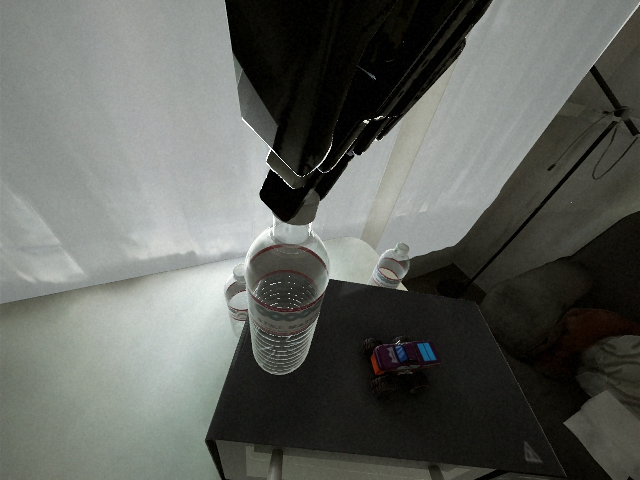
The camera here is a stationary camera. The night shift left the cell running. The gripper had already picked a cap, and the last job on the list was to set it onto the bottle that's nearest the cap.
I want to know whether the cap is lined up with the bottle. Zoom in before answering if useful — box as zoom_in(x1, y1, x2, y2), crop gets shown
zoom_in(240, 180, 340, 280)
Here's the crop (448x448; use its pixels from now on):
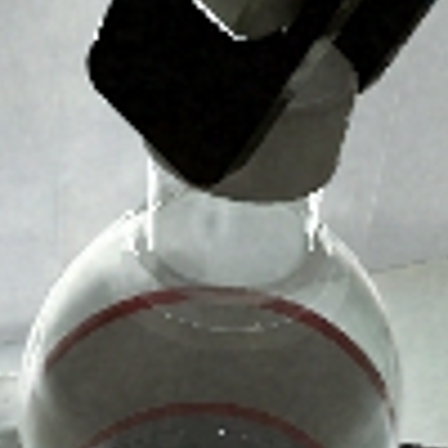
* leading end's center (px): (240,138)
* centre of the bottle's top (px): (231,229)
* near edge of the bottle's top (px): (224,298)
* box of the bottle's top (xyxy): [131, 169, 328, 299]
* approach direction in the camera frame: [-0.16, 0.73, 0.66]
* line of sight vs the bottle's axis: 50 degrees
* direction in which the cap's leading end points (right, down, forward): [-0.26, 0.72, 0.64]
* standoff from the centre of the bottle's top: 15.6 mm
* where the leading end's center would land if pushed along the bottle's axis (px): (231,225)
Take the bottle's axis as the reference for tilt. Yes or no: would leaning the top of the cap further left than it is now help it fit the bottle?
yes
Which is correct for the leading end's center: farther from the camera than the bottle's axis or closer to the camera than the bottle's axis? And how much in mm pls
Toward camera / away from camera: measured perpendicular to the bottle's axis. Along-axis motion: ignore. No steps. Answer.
farther, 0.9 mm
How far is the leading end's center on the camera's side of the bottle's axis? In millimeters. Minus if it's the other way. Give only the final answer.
-0.9
